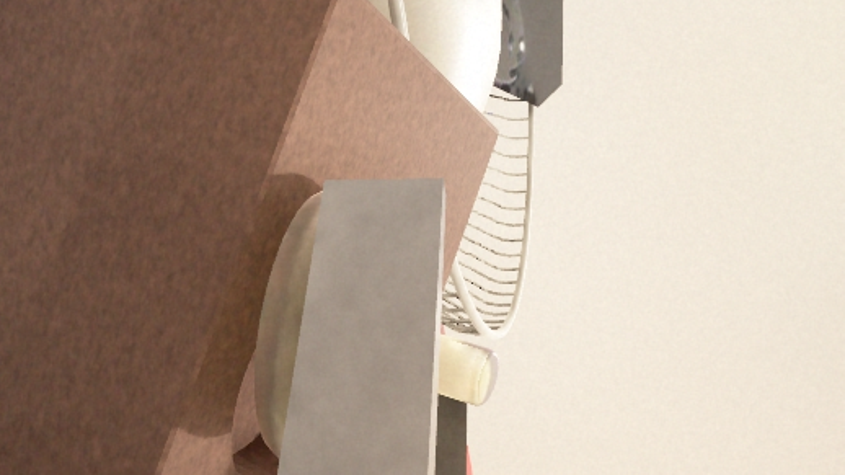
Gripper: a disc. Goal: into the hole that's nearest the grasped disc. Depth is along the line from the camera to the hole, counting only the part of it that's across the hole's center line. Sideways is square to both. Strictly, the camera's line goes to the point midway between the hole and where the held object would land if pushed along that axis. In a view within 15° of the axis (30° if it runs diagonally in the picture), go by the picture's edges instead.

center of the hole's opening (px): (309, 377)
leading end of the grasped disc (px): (307, 320)
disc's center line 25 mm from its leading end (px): (471, 350)
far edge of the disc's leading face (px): (339, 343)
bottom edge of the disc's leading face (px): (277, 459)
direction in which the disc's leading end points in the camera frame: [-0.94, -0.12, 0.32]
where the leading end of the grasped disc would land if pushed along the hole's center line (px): (269, 304)
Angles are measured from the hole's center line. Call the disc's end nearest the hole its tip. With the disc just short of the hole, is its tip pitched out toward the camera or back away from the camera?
Out toward the camera
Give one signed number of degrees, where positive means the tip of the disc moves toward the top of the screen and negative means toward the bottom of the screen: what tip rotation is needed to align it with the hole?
12
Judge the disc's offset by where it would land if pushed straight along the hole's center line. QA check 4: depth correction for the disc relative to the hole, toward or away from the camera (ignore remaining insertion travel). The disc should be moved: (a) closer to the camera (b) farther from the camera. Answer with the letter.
b
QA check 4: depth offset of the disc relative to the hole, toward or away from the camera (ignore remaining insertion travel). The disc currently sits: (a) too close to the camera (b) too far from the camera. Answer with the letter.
a
